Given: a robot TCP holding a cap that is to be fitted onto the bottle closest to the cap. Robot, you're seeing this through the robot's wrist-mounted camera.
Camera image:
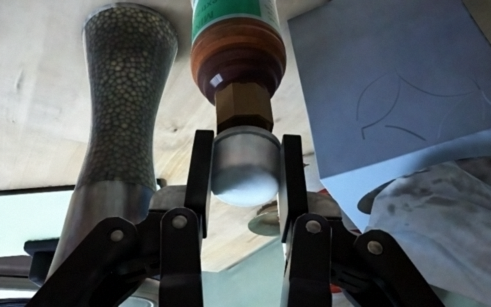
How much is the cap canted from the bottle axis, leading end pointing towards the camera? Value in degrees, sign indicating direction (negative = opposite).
-10.1

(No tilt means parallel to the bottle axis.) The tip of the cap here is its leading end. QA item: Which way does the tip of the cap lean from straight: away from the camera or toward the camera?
The tip leans 10.1° away from the camera.

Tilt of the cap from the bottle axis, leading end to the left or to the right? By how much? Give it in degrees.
right, 4.9 degrees

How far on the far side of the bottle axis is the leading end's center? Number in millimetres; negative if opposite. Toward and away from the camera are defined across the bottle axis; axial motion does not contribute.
6.7

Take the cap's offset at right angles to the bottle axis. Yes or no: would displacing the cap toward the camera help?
Yes
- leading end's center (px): (246, 150)
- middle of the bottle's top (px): (244, 131)
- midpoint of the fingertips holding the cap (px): (246, 147)
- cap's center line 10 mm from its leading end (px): (245, 169)
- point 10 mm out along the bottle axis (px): (246, 152)
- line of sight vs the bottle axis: 55.3 degrees
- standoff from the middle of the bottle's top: 5.1 mm
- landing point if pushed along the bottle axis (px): (245, 140)
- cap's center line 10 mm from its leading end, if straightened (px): (247, 171)
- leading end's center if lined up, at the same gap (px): (245, 141)
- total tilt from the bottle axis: 11.2 degrees
